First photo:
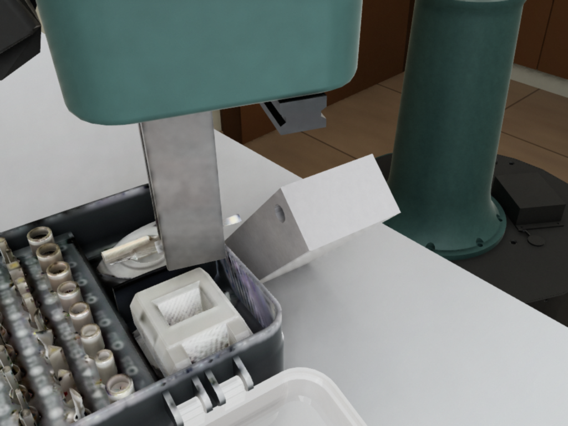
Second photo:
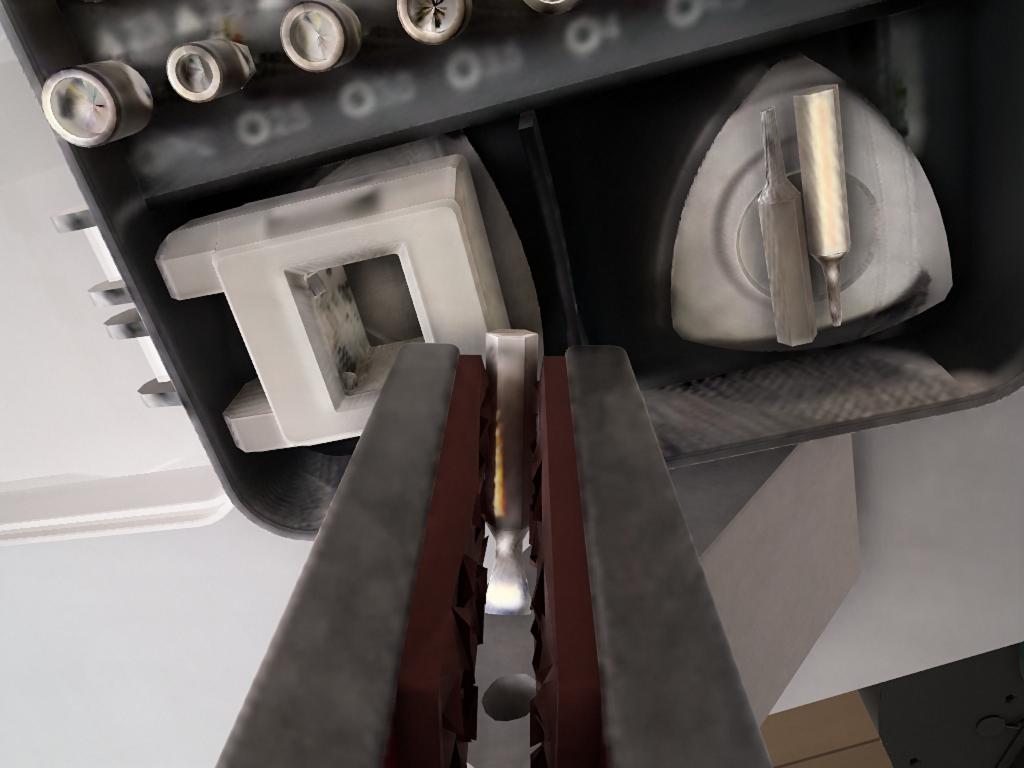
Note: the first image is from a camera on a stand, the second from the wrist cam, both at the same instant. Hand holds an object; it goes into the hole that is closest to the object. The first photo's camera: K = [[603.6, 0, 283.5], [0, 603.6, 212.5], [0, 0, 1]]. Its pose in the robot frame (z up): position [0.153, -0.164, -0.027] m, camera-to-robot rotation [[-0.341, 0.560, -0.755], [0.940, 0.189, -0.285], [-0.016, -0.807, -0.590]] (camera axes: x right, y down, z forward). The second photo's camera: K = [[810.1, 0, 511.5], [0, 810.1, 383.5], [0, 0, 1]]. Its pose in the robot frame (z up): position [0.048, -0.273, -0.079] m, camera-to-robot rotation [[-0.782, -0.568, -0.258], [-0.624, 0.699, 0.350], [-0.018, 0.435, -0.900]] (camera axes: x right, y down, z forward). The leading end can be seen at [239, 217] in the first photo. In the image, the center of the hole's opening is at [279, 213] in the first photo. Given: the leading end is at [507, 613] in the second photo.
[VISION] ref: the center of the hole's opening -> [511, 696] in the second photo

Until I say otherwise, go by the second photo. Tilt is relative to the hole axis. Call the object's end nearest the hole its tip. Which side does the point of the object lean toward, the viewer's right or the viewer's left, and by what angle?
The viewer's left, 17°

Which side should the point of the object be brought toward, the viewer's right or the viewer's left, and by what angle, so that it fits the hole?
The viewer's right, 17°
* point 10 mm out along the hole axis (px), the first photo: [252, 223]
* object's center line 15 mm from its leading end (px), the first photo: [194, 234]
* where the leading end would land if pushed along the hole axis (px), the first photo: [274, 203]
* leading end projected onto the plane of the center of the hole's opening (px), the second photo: [537, 708]

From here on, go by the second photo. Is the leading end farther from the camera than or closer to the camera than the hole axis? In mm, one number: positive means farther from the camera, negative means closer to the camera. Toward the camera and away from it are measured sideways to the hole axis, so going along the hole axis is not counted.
-3

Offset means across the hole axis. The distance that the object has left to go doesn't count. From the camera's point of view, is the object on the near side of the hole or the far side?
The near side.
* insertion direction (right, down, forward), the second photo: [0.24, 0.88, 0.42]

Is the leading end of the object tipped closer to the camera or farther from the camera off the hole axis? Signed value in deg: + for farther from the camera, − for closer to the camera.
-9
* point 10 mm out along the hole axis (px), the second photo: [487, 625]
